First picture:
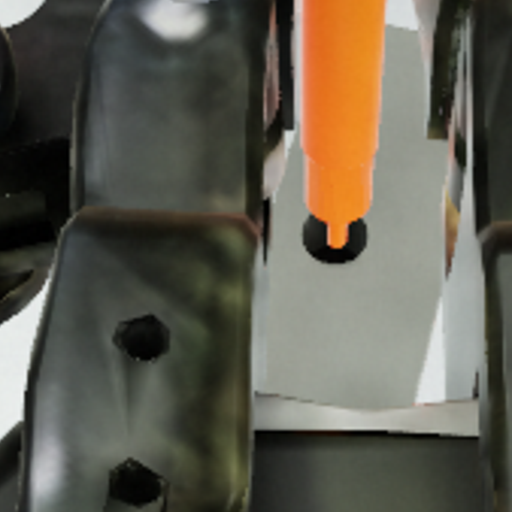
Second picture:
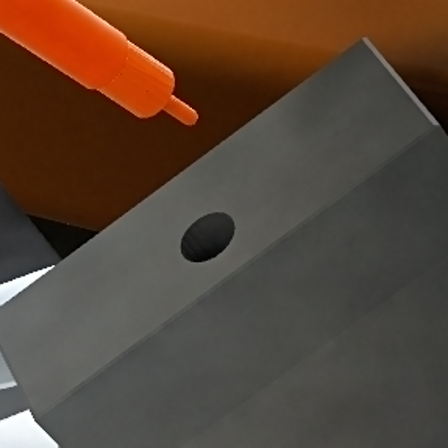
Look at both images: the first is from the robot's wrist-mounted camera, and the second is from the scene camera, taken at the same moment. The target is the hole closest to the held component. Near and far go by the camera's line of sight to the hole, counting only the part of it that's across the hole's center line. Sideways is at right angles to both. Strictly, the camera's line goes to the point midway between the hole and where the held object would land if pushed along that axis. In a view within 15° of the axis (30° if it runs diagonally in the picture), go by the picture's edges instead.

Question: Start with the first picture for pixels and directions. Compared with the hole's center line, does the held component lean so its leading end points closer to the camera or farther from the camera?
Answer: Closer

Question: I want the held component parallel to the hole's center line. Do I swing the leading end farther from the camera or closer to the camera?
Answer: Farther
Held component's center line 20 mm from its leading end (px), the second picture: x=104, y=60
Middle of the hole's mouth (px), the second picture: x=207, y=237
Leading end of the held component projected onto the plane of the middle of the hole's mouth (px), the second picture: x=251, y=193
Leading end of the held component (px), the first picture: x=336, y=244
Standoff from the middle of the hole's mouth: 17.8 mm

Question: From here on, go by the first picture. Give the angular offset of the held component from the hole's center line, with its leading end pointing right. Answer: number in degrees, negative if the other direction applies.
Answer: +1
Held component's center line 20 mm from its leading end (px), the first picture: x=339, y=142
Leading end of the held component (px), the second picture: x=194, y=120
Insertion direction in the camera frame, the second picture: [0.54, 0.56, 0.63]
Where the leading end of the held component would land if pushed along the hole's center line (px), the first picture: x=334, y=295
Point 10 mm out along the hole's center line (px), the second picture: x=175, y=197

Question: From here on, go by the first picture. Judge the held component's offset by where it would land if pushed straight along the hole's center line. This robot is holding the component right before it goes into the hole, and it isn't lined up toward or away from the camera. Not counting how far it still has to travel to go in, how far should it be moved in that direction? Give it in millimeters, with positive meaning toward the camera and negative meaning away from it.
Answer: -9.3 mm
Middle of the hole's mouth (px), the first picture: x=334, y=234
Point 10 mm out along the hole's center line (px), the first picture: x=336, y=204
